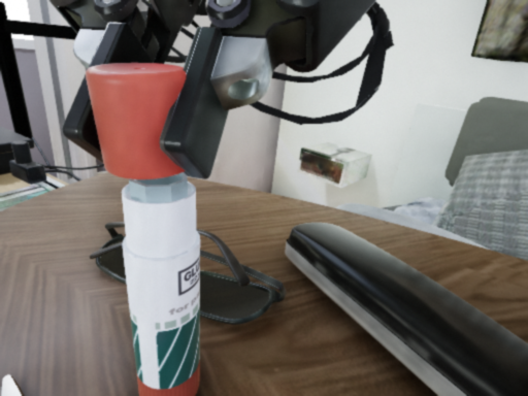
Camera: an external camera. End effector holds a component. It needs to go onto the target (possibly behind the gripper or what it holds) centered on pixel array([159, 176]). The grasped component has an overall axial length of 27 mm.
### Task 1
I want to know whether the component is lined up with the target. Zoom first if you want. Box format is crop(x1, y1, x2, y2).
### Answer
crop(60, 50, 240, 230)
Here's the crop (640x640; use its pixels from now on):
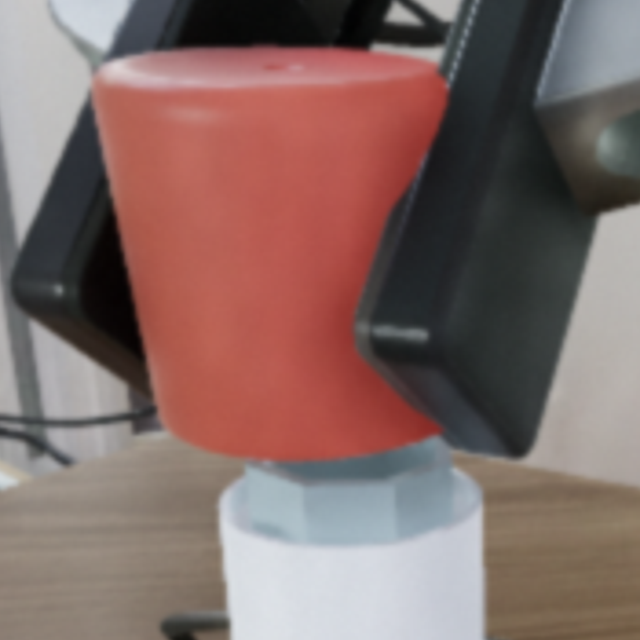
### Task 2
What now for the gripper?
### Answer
Tilt the component's rear end 4° right and 4° farther from the camera, pivoting on its bottom. Shift the component 4.3 mm farther from the camera. Then slide it straight on.
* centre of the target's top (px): (352, 449)
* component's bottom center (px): (328, 396)
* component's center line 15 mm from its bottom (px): (304, 220)
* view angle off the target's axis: 70°
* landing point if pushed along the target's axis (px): (333, 467)
